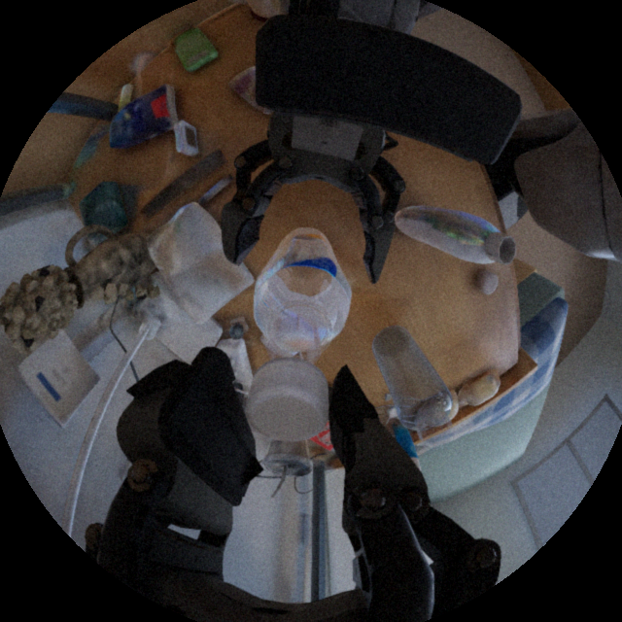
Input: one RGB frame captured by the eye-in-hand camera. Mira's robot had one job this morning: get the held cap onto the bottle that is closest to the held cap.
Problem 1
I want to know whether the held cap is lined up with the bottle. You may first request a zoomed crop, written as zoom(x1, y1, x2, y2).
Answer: zoom(230, 290, 380, 440)
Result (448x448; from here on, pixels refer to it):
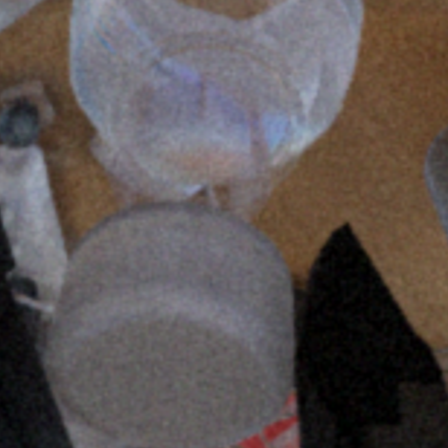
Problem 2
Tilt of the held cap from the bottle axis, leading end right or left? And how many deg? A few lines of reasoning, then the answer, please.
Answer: Leading end at (178, 290)
10 mm back along its center line: (172, 343)
If it were straight, that would be at (173, 347)
The difference has a component of 1.1 px left
At about 8.27 px/mm, that's 1.1 / 8.27 = 0.1 mm
Its back end leans asin(0.1 / 10) = 1° that way, so its leading end points right
Answer: Right, 1 deg
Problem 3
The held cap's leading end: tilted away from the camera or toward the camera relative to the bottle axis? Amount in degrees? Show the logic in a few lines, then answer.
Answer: If it were straight, the held cap would be seen about 46° from end-on
It's seen about 42° from end-on
Its back end leans 46 - 42 = 4° toward the camera, so its leading end points away from the camera
Answer: Away, 4 deg
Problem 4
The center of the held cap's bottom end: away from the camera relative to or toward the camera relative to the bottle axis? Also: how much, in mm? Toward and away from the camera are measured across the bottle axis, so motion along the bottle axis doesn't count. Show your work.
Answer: Leading end at (178, 290), bottle at (188, 184)
Gap along the axis ≈ 15.6 mm
Pushed straight on, it lands at (185, 216)
Its miss has a component of 31.9 px away from the camera
Scale that way ≈ 5.24 px/mm
Offset = 31.9 / 5.24 = 6.1 mm
Answer: Away, 6.1 mm
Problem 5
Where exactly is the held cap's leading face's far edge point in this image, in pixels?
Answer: (171, 363)
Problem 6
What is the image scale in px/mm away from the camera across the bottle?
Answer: 5.4
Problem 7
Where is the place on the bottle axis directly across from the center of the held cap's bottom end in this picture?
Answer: (180, 257)
